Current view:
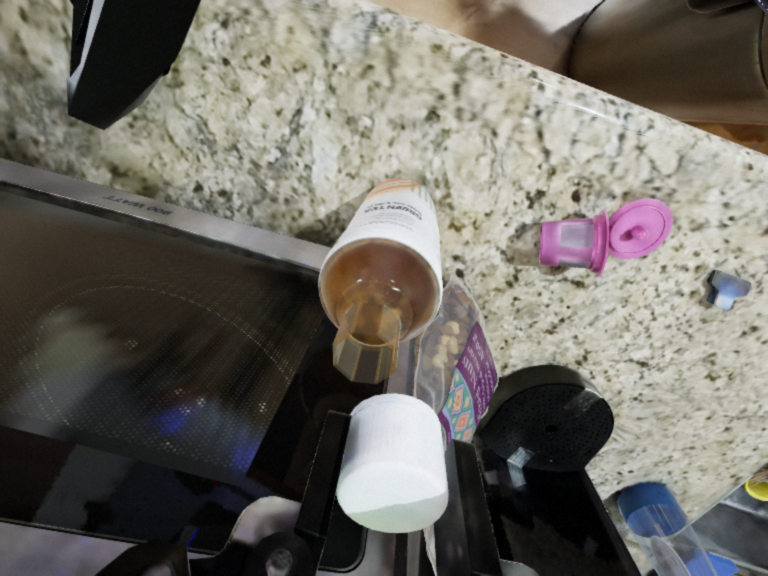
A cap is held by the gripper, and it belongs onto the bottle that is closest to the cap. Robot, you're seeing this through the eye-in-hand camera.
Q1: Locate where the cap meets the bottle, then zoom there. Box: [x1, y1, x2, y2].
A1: [290, 260, 580, 550]
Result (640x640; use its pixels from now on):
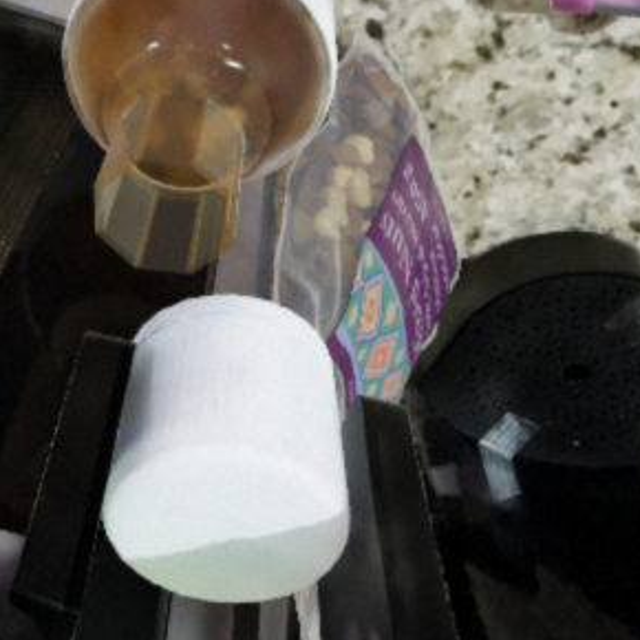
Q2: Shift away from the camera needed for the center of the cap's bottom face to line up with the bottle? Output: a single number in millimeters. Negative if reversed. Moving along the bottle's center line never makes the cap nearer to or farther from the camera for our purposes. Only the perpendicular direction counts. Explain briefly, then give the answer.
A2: Leading end at [228, 371], bottle at [164, 216]
Gap along the axis ≈ 22.6 mm
Pushed straight on, it lands at [237, 267]
Its miss has a component of 38.3 px away from the camera
Scale that way ≈ 4.61 px/mm
Offset = 38.3 / 4.61 = 8.3 mm
Answer: -8.3
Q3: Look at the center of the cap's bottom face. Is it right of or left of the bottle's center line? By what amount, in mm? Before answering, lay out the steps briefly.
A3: Leading end at [228, 371], bottle at [164, 216]
Gap along the axis ≈ 22.6 mm
Pushed straight on, it lands at [237, 267]
Its miss has a component of 80.2 px right
Scale that way ≈ 5.84 px/mm
Offset = 80.2 / 5.84 = 13.7 mm
Answer: right, 13.7 mm
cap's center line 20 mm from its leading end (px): [217, 499]
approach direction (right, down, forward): [0.10, -0.44, 0.89]
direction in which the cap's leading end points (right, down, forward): [0.09, -0.46, 0.89]
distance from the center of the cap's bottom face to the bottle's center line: 16.0 mm
